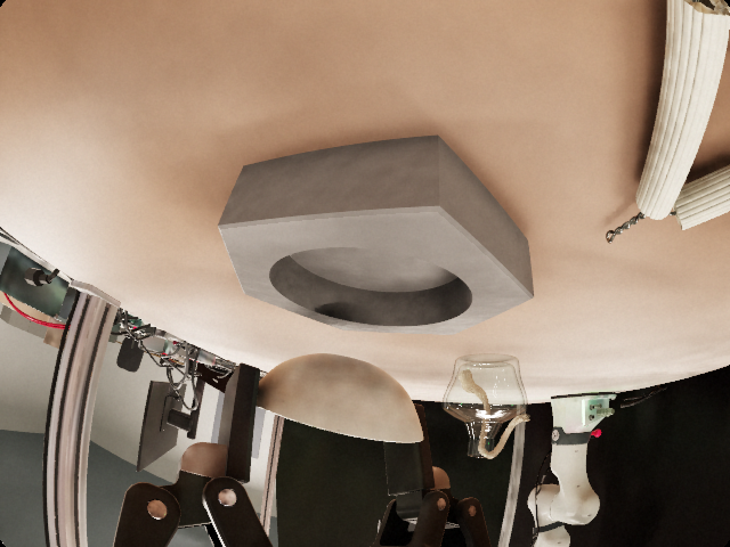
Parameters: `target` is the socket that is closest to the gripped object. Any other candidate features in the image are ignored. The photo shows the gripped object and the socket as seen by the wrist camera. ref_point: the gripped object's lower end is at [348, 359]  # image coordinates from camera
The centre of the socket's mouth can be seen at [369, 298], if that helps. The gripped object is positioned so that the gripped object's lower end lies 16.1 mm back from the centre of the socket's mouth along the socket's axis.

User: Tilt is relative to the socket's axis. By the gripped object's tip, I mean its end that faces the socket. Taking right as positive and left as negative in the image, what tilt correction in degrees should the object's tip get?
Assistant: -4.7°
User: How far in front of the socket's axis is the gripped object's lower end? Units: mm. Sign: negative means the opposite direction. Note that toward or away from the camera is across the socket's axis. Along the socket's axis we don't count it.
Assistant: -28
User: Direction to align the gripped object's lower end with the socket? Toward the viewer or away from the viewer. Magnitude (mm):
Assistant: Toward, 28 mm
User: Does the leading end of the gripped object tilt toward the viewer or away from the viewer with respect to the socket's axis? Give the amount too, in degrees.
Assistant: Toward, 1.1 degrees
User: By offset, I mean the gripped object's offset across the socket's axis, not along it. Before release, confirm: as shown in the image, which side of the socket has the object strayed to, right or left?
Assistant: Left
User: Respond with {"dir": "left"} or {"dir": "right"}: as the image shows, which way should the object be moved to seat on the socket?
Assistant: {"dir": "right"}
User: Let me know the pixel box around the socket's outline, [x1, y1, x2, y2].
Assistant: [269, 247, 472, 326]
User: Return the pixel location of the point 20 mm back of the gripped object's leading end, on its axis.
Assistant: [336, 410]
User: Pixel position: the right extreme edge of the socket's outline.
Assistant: [466, 310]
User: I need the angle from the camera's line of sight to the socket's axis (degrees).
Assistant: 70.3 degrees
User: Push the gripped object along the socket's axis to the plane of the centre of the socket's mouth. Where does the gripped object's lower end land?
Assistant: [354, 319]
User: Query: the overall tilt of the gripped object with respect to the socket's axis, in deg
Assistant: 4.8 degrees
